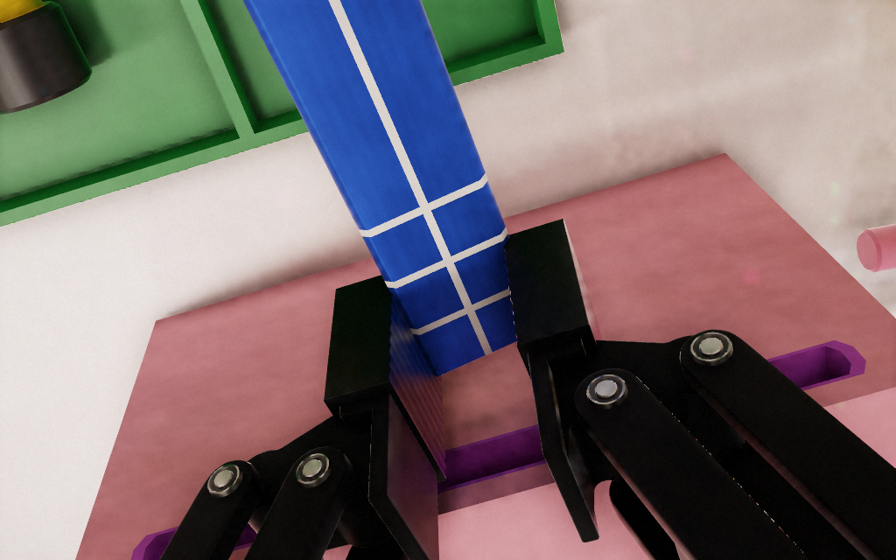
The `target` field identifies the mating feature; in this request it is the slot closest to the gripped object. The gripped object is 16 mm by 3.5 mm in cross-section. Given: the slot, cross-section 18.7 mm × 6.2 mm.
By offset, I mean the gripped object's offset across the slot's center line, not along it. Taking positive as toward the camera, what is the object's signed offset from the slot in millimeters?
-8.9 mm

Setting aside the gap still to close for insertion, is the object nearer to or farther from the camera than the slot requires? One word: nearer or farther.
farther

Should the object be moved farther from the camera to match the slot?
No

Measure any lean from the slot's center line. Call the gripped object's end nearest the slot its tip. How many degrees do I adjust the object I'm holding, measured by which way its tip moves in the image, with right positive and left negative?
-5°

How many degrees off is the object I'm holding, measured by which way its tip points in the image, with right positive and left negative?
5°

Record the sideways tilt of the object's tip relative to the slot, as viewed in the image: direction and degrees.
Right, 5°

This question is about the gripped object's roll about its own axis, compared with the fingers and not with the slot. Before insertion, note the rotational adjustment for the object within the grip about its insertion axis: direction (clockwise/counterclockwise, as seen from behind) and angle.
Clockwise, 13°

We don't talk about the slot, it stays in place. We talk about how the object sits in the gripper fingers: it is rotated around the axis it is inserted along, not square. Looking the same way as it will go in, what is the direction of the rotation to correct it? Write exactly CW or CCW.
CW

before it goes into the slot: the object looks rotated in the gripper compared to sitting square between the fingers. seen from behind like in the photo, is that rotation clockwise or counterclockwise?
counterclockwise

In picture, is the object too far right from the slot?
Yes

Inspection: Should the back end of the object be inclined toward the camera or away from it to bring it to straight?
The back end should be inclined 5° away from the camera.

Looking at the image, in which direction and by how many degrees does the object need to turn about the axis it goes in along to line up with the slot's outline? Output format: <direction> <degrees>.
clockwise 6

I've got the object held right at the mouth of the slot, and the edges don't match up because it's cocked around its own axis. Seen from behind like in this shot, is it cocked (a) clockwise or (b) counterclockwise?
b
